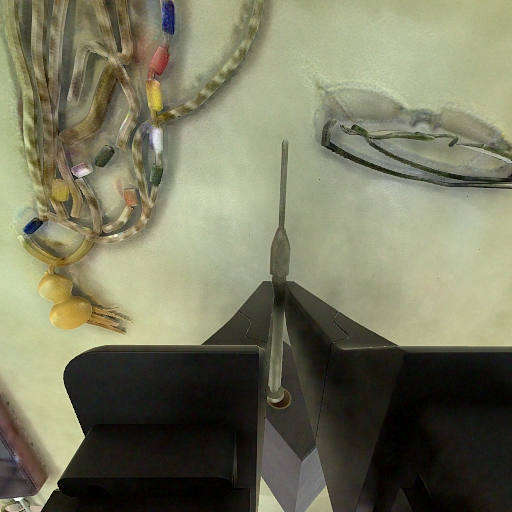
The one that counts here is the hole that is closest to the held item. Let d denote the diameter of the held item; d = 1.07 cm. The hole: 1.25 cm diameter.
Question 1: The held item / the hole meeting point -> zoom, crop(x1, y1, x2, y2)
crop(210, 300, 350, 440)
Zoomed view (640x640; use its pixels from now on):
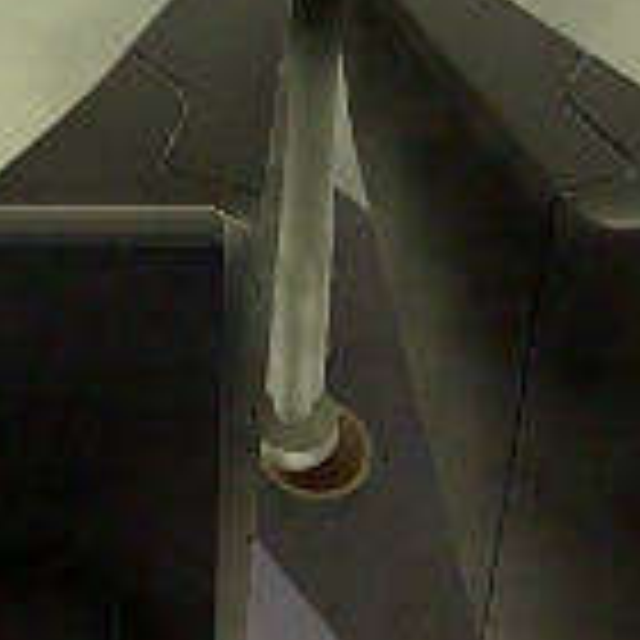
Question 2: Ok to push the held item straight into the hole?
Not yet. Move the held item 3 mm right and 7 mm to the far side. Then guide it straight in.
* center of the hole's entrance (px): x=313, y=444
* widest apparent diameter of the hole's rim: 105 px
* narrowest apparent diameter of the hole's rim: 89 px
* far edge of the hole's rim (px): x=316, y=401
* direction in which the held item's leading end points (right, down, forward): [-0.01, 0.95, 0.32]
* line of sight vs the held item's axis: 41°
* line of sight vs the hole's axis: 41°
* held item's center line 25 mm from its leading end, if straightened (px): x=301, y=263
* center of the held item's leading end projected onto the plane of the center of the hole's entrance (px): x=287, y=490
